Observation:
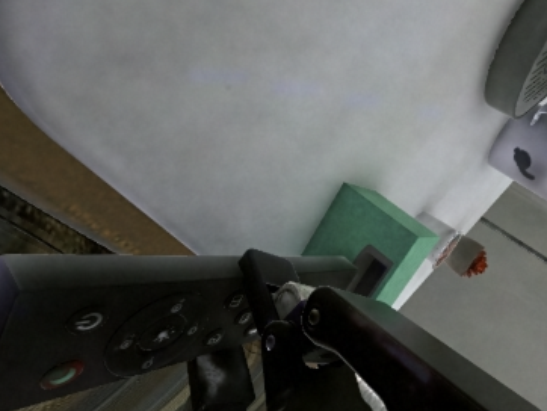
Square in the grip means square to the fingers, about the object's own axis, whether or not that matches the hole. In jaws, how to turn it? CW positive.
+9.1°
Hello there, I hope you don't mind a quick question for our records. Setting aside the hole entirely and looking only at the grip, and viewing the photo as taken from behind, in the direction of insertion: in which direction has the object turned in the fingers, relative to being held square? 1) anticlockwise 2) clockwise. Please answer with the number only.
1
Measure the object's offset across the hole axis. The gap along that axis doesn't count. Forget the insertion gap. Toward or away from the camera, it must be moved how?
Toward the camera
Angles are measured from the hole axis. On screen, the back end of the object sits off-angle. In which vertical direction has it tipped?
Up
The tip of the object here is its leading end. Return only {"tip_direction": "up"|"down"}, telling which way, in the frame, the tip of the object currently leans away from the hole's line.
{"tip_direction": "down"}
